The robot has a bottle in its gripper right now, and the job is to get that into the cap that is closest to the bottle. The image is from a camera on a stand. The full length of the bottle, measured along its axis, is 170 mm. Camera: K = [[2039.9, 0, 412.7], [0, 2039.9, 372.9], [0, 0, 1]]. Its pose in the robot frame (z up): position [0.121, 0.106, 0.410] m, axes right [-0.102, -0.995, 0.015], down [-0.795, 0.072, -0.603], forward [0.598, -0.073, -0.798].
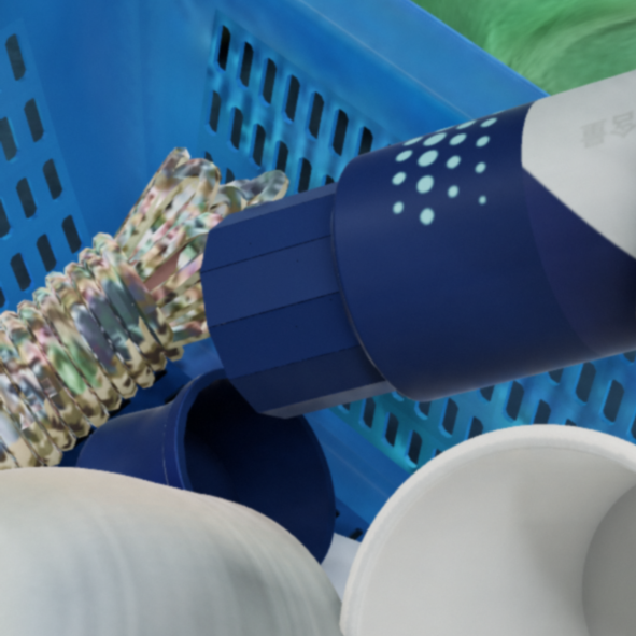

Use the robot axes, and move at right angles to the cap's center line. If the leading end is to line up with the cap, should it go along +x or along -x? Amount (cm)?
-x, 1.50 cm
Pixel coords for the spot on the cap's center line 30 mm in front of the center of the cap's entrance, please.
(365, 426)
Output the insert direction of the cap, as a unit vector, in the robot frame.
[0.14, 0.74, -0.66]
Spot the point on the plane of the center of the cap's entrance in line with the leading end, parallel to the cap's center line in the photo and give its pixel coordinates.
(169, 360)
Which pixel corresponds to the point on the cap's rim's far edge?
(314, 444)
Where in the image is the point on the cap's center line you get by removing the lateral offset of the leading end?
(347, 434)
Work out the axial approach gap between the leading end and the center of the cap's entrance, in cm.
2.50 cm
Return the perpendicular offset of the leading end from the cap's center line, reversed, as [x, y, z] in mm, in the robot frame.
[-15.0, -16.4, -21.4]
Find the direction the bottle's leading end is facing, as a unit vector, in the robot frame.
[0.16, 0.87, -0.48]
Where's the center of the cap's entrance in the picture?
(258, 473)
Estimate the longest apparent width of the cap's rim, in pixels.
207 px
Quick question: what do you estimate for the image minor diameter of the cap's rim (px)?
130 px
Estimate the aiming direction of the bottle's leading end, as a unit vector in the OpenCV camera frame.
[-0.88, 0.23, 0.41]
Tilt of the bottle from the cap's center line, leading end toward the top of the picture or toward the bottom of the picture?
up
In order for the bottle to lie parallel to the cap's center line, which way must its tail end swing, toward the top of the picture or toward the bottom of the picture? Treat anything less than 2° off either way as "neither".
up
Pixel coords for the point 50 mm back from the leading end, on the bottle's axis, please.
(484, 253)
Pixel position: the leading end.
(257, 316)
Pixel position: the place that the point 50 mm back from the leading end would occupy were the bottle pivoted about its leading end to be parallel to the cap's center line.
(451, 219)
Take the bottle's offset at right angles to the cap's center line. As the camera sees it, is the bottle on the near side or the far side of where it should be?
the near side
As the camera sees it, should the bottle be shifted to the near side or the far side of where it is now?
the far side
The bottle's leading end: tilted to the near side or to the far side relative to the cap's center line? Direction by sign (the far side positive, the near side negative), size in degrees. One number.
-9.0
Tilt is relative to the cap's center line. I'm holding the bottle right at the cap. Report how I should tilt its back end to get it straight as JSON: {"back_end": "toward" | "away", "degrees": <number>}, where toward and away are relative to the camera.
{"back_end": "toward", "degrees": 9.0}
